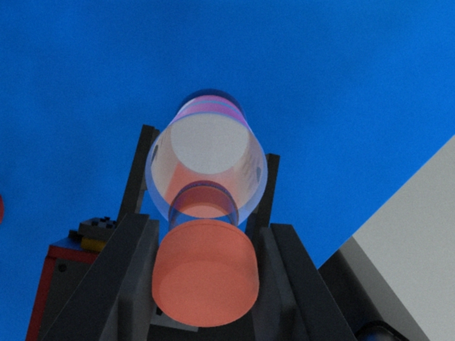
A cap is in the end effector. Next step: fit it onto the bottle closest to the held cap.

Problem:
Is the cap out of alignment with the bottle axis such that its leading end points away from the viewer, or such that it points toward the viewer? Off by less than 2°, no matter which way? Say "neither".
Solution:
toward
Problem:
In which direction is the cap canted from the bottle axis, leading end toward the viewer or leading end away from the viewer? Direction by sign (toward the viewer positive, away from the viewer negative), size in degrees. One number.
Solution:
11.3
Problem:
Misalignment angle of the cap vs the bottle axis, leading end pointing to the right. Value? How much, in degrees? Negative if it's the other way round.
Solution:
0.8
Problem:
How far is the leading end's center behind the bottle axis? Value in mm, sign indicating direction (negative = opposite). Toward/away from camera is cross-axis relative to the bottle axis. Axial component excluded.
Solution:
-4.4
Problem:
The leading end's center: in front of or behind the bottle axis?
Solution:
in front
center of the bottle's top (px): (202, 233)
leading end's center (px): (206, 256)
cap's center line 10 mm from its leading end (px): (205, 281)
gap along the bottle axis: 23.0 mm
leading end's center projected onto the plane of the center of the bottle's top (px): (207, 222)
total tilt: 11.4°
